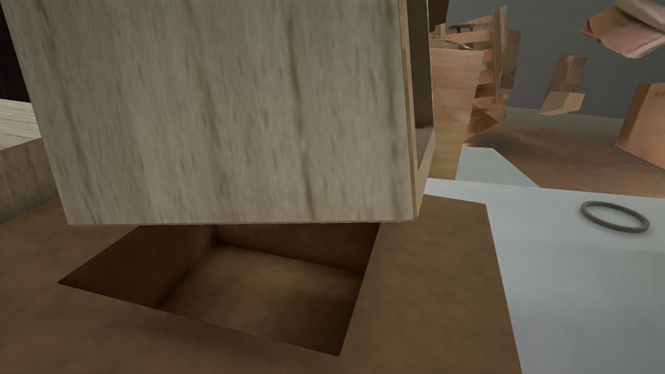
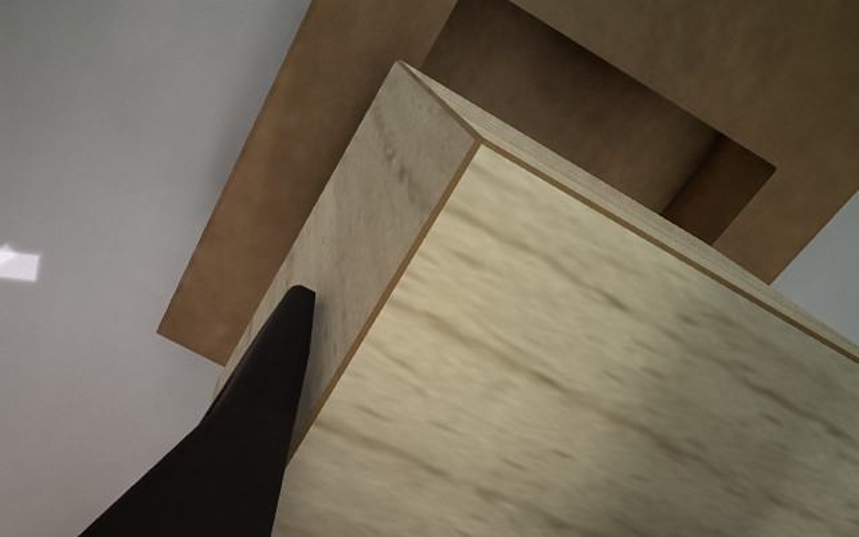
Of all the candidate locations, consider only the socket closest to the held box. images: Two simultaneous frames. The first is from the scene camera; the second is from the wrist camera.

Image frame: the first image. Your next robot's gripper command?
Swing the held box's tail end 8° right and 12° toward the camera, pivoting on its leading end. Move the held box 12.4 mm left and 13.9 mm away from the camera. Then slide it straight in.
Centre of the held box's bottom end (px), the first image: [291, 176]
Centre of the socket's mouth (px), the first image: [254, 236]
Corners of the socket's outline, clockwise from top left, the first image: [55, 283], [212, 175], [386, 205], [339, 357]
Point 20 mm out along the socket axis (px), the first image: [253, 187]
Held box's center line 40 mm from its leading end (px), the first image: [270, 40]
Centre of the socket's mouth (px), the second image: [528, 220]
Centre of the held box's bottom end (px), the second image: [463, 314]
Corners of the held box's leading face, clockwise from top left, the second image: [396, 57], [706, 243], [515, 514], [213, 387]
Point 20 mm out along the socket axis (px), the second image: [530, 255]
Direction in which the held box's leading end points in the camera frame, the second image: [-0.14, -0.35, 0.93]
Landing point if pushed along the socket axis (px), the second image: [468, 256]
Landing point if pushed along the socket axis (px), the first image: [289, 256]
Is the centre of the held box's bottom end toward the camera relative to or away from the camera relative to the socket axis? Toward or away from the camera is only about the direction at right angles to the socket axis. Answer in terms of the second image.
Away
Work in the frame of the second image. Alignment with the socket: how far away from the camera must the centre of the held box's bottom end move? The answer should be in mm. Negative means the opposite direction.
-10.4
